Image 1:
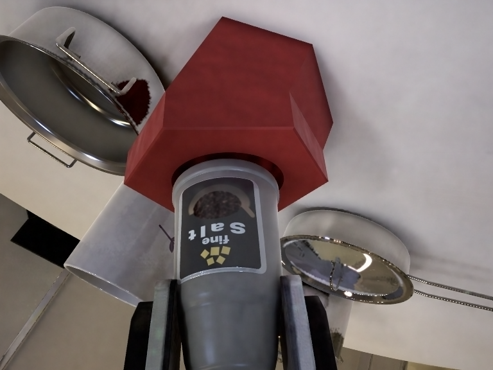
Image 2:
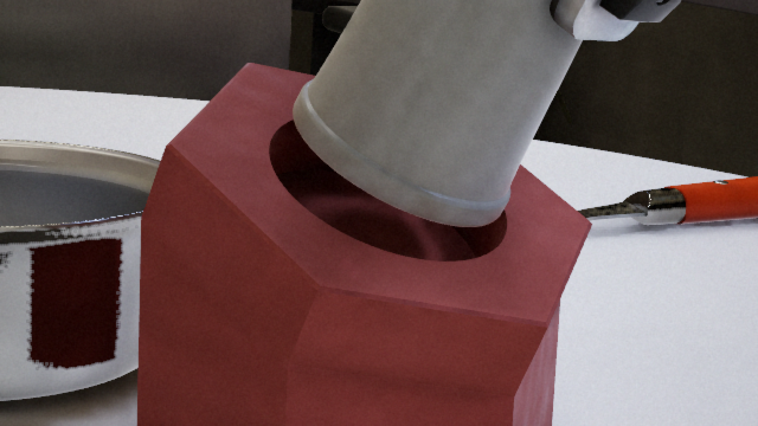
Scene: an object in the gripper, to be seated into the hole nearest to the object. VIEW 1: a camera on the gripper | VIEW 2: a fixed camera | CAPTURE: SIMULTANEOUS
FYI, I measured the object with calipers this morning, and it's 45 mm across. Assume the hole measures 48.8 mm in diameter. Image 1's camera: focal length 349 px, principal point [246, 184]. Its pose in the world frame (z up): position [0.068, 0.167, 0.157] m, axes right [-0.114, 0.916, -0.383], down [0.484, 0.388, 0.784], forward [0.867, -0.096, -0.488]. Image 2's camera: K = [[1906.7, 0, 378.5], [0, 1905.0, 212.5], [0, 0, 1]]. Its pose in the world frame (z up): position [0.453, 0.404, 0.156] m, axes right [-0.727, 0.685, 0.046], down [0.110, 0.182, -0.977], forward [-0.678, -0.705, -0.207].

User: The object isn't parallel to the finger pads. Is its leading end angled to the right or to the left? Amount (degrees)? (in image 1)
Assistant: 0°
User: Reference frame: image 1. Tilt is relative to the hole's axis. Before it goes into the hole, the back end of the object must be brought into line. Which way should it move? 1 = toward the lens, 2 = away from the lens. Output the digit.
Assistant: 2
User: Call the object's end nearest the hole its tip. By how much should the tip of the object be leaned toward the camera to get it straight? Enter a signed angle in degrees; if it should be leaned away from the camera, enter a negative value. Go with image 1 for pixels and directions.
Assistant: 9°
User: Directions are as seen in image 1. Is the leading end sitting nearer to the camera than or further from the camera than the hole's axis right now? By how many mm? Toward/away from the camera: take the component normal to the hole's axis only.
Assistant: nearer, 0.5 mm
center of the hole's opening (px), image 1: [228, 183]
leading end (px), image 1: [226, 192]
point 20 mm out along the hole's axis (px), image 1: [229, 226]
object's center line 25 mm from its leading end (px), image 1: [227, 243]
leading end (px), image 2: [395, 162]
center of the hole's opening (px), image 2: [389, 184]
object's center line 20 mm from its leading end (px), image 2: [442, 75]
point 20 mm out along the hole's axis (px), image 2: [425, 98]
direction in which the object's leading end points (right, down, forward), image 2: [-0.44, 0.81, 0.37]
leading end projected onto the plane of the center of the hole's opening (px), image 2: [387, 181]
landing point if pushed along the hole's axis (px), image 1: [225, 183]
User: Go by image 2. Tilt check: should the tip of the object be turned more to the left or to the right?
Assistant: right
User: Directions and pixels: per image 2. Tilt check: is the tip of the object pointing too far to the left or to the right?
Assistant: left
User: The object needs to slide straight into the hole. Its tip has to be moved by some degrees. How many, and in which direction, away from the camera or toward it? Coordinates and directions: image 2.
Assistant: 7 degrees, away from the camera.
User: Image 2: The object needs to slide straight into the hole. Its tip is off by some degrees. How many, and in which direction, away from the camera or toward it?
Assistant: 7 degrees, toward the camera.
